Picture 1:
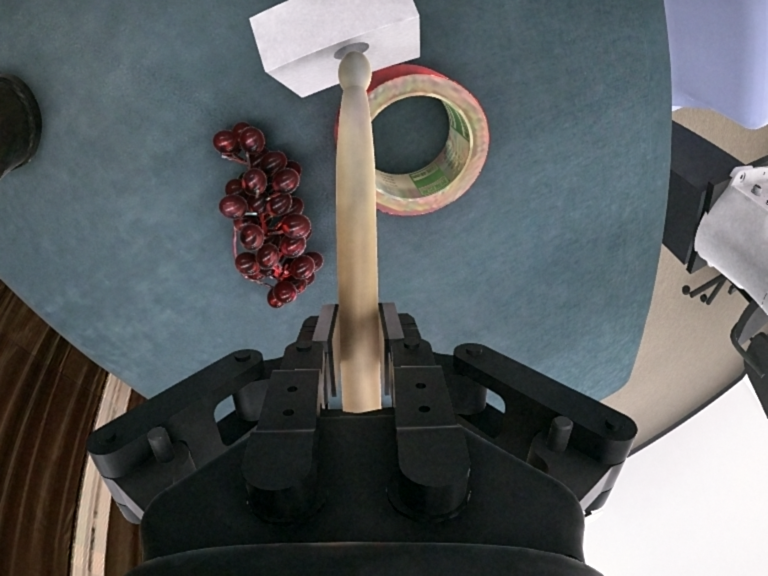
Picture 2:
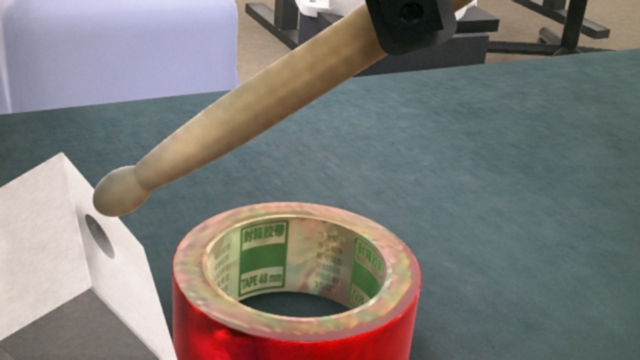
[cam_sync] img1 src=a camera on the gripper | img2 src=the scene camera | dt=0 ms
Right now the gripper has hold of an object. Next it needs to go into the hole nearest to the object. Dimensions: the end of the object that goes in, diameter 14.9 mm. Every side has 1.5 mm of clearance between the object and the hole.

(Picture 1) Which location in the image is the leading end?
(354,52)

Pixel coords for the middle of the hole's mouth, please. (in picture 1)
(351,51)

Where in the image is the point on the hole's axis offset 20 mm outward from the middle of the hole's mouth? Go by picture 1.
(364,86)

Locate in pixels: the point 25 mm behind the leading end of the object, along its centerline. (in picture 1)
(354,98)

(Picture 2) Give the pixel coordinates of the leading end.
(97,207)

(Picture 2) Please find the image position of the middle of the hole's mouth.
(100,236)

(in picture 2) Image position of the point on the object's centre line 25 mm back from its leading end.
(153,172)

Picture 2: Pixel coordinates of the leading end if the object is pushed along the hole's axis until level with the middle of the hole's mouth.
(83,215)

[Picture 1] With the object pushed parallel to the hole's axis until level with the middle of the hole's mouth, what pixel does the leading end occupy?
(351,42)

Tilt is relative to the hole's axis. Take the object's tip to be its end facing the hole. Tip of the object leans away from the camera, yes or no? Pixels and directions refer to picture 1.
Yes

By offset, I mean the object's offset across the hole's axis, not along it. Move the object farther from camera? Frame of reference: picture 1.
Yes
